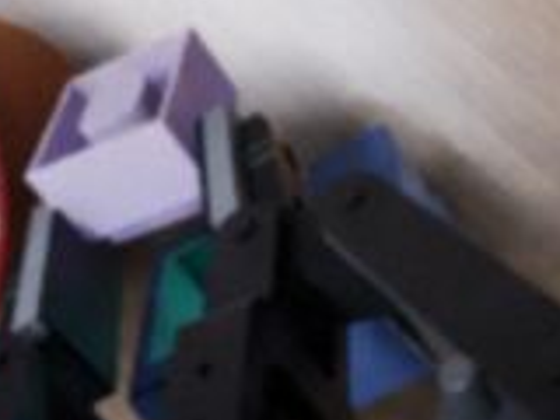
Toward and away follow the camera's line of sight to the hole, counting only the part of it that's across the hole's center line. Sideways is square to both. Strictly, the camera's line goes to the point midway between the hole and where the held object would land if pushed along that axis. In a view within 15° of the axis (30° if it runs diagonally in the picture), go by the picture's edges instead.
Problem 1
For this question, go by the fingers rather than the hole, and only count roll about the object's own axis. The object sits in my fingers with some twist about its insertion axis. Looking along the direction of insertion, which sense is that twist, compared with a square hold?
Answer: Clockwise
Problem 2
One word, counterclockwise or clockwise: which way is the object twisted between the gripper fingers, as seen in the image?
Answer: clockwise
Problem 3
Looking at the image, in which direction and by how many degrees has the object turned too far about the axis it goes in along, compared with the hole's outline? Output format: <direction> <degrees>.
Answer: clockwise 12
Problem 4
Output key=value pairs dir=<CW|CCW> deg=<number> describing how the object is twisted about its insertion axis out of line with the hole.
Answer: dir=CW deg=12
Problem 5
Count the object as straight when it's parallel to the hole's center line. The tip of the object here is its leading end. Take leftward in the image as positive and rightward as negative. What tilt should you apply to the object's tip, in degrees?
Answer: 2°
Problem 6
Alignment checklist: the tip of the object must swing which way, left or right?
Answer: left
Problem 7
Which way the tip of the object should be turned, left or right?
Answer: It should be turned to the left.
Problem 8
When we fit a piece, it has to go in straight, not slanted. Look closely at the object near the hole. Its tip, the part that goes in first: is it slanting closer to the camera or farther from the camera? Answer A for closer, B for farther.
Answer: B
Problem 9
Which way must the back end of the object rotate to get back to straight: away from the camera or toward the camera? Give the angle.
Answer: Away from the camera, 7°
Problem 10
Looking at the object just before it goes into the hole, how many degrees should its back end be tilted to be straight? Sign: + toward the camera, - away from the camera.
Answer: -7°
